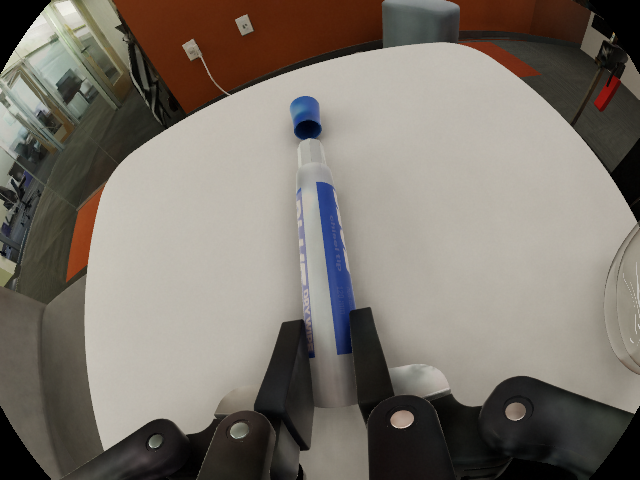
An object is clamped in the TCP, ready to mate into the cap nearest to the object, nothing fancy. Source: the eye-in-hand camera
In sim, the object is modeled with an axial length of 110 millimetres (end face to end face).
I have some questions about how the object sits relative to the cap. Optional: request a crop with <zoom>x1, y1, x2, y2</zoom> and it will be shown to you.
<zoom>230, 80, 380, 230</zoom>
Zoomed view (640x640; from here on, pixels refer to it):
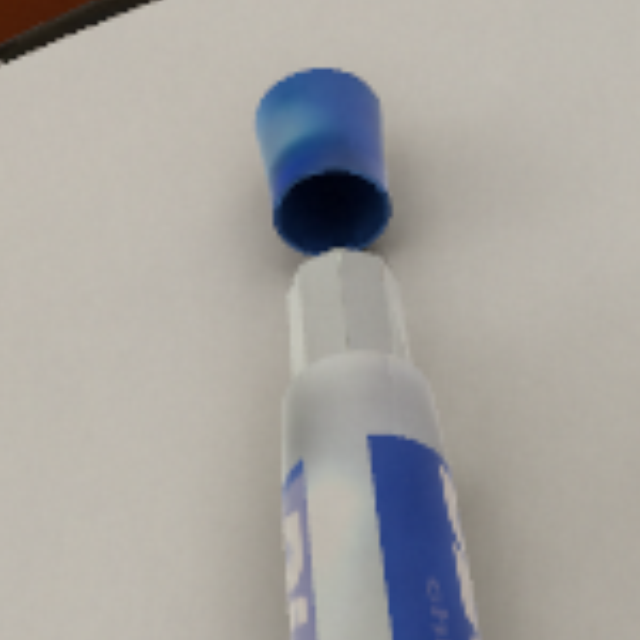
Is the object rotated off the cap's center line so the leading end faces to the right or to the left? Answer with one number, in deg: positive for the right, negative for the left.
1
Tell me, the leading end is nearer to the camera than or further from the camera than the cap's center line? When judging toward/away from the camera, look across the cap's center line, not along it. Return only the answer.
nearer
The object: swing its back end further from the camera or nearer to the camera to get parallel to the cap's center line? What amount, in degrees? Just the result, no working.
further, 2 deg
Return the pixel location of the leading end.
(342, 290)
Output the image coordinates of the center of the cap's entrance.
(332, 213)
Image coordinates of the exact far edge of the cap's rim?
(337, 253)
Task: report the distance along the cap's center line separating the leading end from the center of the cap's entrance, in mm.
19.8 mm
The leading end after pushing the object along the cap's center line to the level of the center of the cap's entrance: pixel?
(328, 190)
